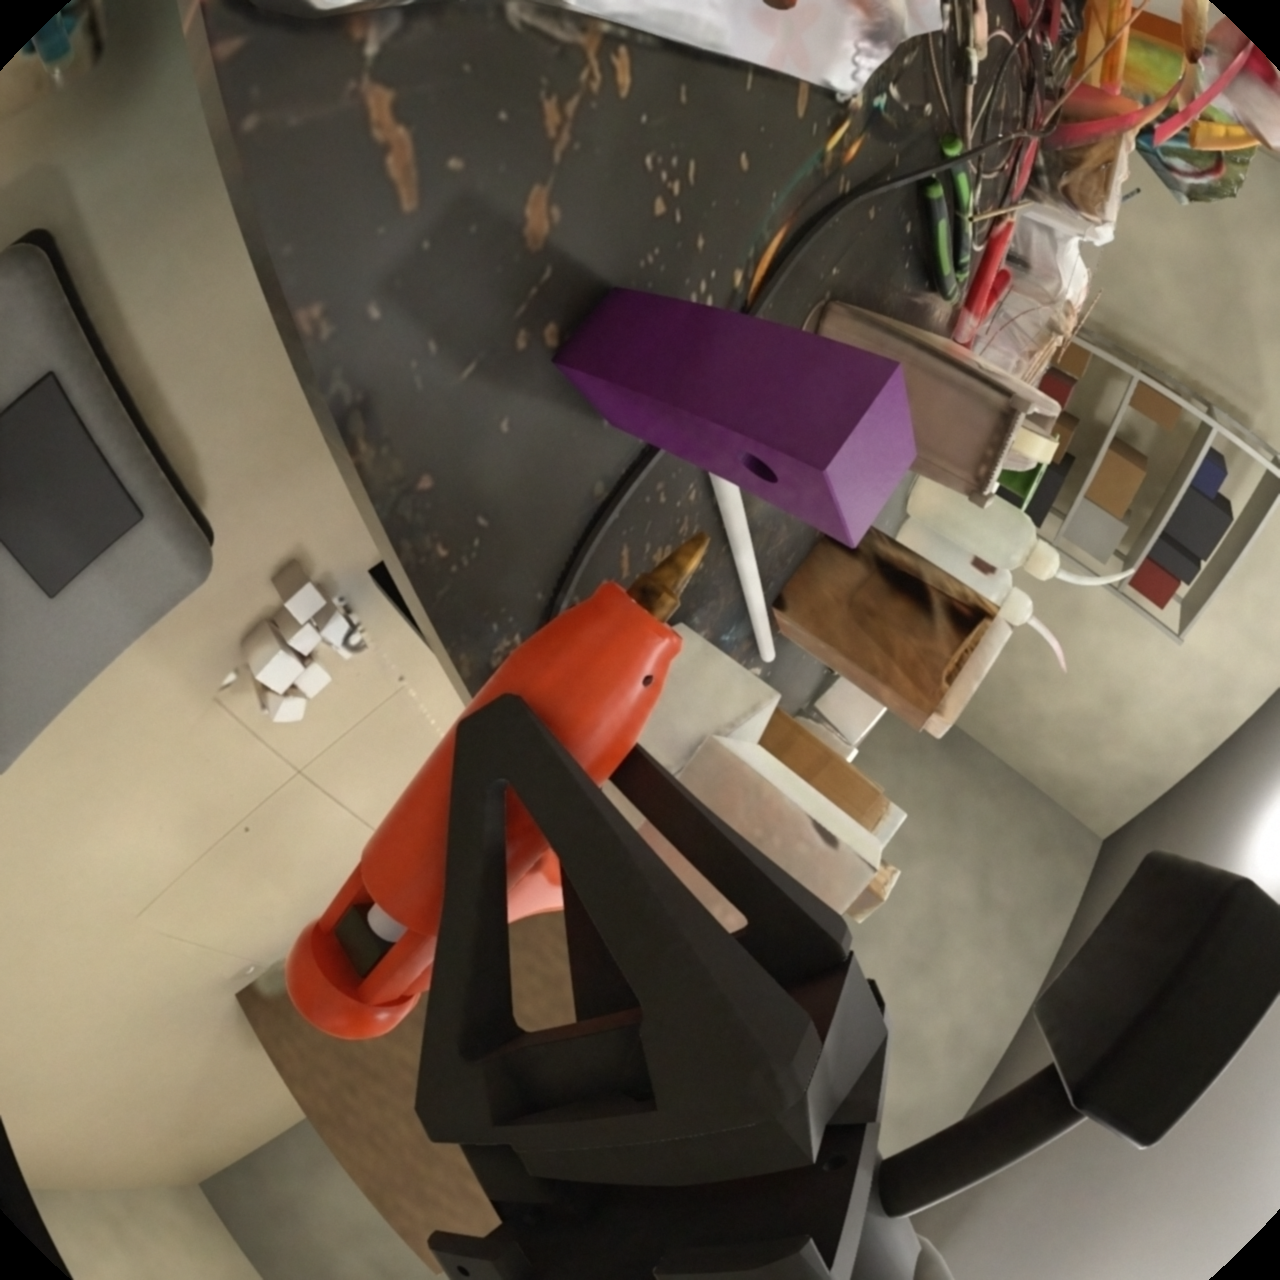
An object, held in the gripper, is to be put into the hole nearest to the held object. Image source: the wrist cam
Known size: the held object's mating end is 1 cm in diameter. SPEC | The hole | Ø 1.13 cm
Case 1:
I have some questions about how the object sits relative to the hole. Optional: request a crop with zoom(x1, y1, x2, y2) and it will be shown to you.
zoom(560, 370, 910, 720)
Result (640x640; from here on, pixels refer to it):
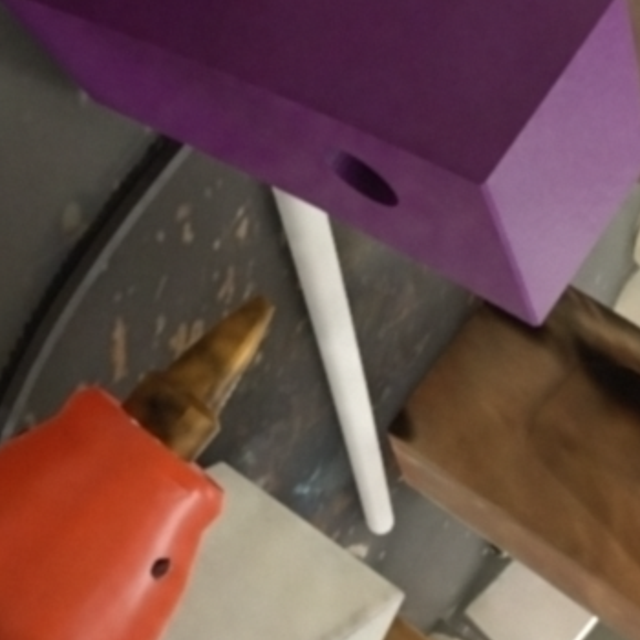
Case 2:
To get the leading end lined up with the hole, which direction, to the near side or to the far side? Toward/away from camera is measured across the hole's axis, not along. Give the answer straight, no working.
Far side
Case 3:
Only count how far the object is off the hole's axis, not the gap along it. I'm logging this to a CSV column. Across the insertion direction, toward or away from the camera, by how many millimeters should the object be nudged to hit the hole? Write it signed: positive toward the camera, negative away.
-9.2
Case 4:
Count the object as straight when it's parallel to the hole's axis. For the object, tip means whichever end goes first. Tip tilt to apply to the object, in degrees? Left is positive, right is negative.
+3°
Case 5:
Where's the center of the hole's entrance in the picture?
(359, 176)
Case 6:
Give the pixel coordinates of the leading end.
(266, 301)
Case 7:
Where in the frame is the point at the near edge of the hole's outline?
(368, 165)
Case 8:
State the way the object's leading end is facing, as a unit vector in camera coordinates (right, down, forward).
[0.64, -0.77, -0.09]
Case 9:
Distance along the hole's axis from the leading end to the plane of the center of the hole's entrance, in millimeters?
20.6 mm
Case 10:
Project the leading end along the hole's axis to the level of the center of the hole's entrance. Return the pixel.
(373, 157)
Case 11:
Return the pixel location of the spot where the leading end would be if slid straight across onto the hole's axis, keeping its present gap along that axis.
(259, 311)
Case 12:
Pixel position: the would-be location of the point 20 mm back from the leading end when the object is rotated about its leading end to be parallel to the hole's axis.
(156, 448)
